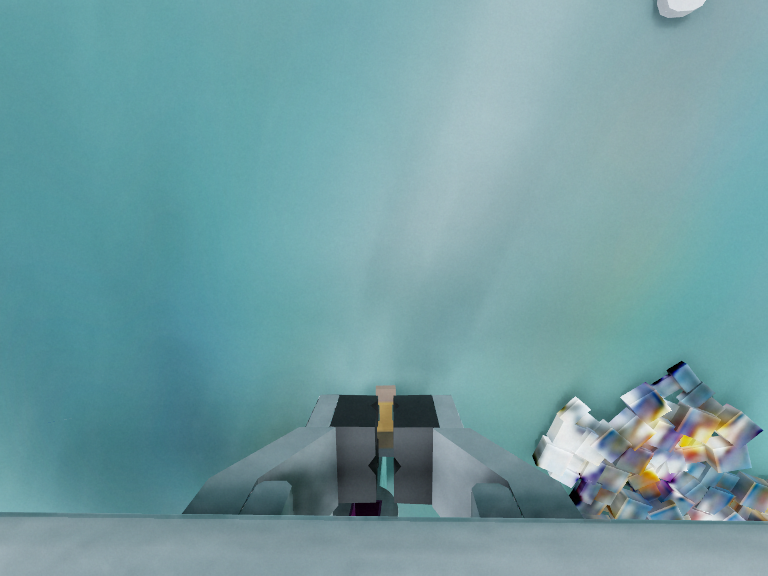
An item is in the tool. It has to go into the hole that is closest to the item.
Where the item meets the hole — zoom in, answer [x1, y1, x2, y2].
[290, 350, 470, 530]
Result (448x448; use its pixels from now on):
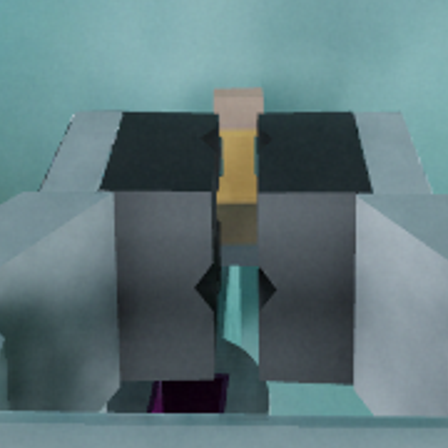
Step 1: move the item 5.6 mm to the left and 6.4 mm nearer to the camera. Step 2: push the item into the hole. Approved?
No. Swing the item's rear end 5° nearer to the camera, pivoting on its leading end. Turn it 6° clockwise, as seen from its rear end. Then make that move, and slide it straight in.
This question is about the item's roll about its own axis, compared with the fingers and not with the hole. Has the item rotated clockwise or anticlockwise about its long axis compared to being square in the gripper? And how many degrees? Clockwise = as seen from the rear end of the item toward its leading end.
anticlockwise, 2°
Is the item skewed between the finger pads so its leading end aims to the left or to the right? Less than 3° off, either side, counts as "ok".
ok
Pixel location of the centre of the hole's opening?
[187, 399]
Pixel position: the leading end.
[240, 252]
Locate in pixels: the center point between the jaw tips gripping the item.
[239, 168]
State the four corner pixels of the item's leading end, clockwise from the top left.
[215, 239], [264, 238], [266, 265], [214, 266]
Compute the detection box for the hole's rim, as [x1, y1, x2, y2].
[150, 373, 223, 427]
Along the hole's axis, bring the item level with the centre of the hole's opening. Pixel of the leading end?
[241, 343]
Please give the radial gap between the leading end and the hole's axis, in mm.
8.5 mm
